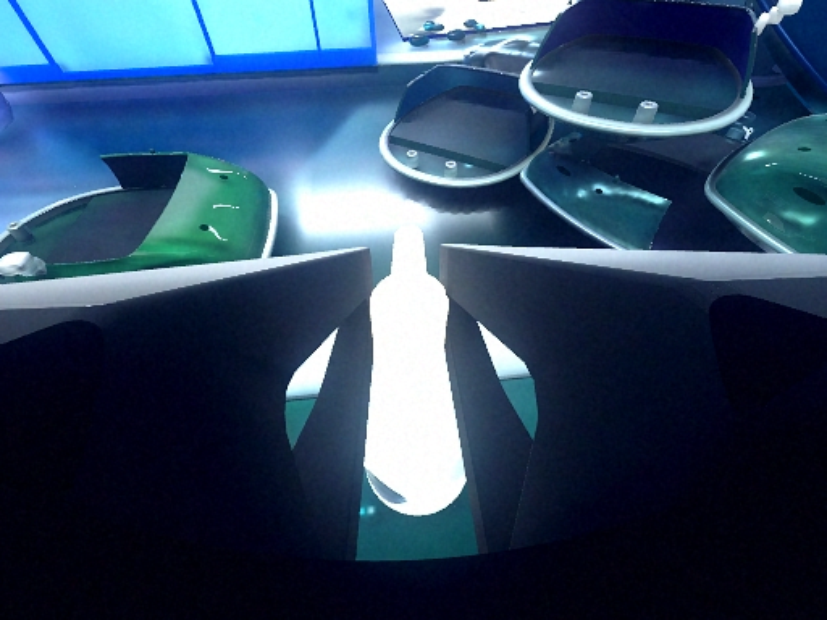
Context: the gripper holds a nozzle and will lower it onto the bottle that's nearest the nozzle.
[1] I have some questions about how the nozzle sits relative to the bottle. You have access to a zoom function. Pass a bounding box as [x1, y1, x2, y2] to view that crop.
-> [270, 220, 580, 530]
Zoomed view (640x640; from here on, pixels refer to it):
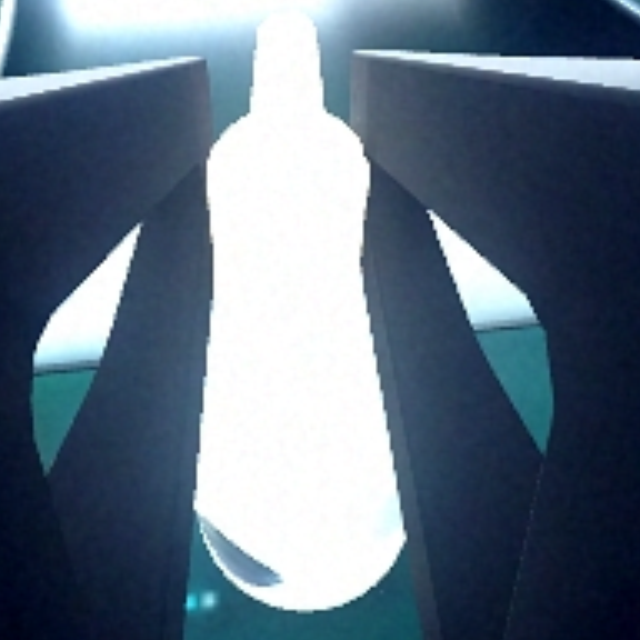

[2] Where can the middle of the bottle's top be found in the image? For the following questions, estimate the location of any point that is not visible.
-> (312, 342)

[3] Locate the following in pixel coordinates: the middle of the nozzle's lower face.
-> (288, 268)

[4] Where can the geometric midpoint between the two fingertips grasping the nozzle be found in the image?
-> (280, 108)

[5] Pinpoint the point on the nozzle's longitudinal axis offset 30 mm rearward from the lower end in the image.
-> (278, 76)

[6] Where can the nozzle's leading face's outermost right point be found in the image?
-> (361, 267)

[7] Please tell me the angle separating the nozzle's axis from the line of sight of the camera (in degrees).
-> 34°

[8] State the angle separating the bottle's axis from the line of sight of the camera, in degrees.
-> 28°

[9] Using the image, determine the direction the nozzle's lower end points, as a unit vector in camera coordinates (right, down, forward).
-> [0.02, 0.64, 0.76]

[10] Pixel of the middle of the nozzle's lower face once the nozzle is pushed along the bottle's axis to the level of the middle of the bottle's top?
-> (291, 367)

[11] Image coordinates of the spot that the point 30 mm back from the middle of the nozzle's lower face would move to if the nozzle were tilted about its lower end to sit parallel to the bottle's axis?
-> (282, 79)

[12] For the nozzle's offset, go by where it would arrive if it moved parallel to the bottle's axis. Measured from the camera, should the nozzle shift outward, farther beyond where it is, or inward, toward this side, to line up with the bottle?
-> Outward

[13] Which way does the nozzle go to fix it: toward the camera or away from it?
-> Away from the camera, 4 mm.

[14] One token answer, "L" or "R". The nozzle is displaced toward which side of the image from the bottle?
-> L

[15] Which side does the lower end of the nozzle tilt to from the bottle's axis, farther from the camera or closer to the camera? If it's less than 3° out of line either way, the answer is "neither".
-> neither

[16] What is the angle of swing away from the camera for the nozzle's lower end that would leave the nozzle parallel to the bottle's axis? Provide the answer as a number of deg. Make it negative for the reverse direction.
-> +1
